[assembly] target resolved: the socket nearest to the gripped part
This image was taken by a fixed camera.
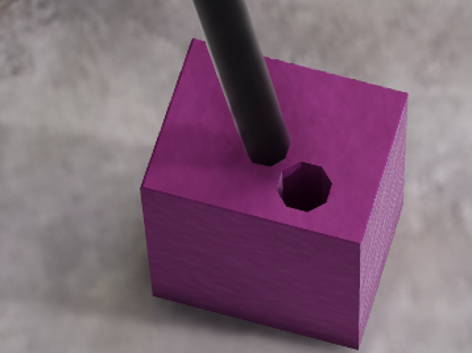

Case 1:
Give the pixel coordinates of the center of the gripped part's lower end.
(269, 150)

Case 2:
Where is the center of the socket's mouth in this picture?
(304, 186)

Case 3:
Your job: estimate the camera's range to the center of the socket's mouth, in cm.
59.8 cm

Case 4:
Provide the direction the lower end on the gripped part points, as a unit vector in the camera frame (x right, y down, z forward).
[0.11, 0.46, 0.88]

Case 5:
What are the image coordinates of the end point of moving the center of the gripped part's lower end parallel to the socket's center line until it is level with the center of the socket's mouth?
(269, 157)

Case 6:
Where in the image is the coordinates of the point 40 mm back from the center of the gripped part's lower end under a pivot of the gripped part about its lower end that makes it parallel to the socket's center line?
(265, 44)

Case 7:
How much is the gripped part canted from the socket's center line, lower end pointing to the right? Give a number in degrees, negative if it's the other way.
8.2

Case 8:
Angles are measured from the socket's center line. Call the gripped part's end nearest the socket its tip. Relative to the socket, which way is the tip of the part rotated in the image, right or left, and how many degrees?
Right, 8.2 degrees

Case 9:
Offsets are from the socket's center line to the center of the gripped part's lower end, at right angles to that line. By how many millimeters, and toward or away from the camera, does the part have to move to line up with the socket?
5.9 mm toward the camera.

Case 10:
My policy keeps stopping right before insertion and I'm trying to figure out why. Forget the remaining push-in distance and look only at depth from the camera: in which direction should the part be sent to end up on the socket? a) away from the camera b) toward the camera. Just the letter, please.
b

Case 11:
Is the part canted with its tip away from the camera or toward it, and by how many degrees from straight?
Tip toward the camera, 2.0°

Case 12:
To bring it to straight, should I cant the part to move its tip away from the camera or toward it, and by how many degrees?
Tip away from the camera, 2.0°
